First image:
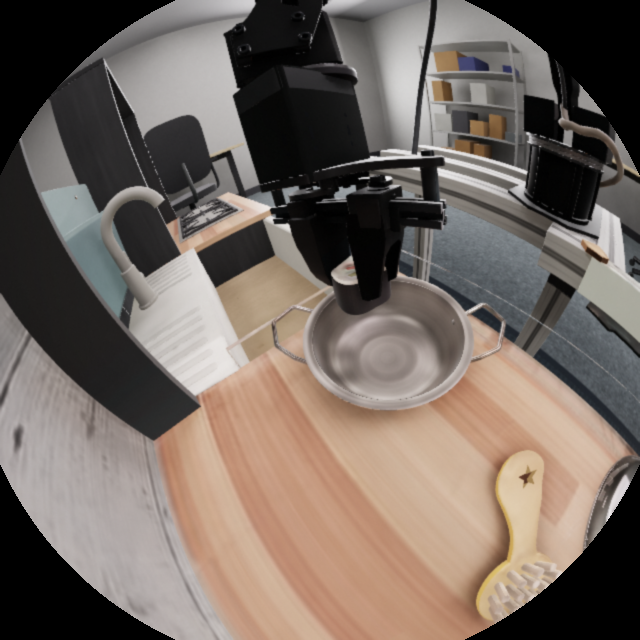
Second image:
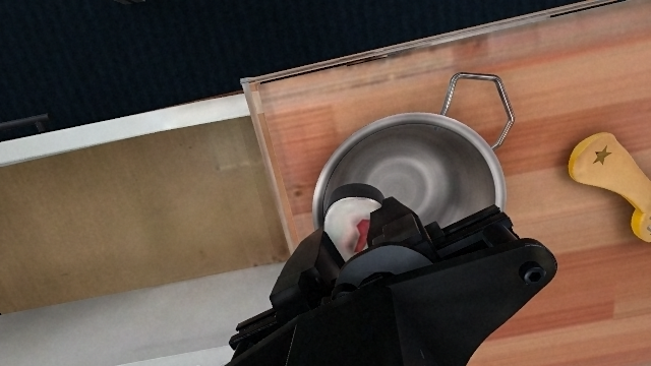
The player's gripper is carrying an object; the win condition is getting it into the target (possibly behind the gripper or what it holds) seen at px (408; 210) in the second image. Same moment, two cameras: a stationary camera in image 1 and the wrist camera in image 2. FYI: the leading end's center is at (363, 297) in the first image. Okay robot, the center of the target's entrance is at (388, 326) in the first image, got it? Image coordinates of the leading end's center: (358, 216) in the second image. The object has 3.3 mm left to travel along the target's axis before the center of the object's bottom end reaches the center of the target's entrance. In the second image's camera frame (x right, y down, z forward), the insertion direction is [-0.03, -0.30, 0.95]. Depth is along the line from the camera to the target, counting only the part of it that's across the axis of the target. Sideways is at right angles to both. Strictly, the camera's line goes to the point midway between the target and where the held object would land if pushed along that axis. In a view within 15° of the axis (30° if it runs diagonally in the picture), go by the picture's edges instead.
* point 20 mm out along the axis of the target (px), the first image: (388, 299)
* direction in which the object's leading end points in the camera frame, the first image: [0.23, 0.76, 0.60]
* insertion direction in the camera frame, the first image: [0.20, 0.69, 0.70]
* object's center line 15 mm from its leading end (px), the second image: (358, 229)
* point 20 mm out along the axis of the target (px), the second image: (421, 227)
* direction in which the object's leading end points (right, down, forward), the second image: [0.09, -0.28, 0.95]
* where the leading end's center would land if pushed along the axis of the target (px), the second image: (358, 213)
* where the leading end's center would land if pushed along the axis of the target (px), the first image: (364, 301)

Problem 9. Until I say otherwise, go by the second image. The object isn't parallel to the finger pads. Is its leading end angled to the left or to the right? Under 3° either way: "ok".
ok

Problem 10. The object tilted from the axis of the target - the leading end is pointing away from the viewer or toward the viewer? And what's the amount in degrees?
4° away

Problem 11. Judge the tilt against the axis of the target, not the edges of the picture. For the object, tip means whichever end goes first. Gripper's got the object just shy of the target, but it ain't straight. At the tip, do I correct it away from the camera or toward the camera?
Toward

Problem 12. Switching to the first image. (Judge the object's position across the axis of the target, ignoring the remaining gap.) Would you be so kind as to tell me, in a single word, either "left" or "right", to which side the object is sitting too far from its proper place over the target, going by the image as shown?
left

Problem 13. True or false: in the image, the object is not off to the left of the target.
False
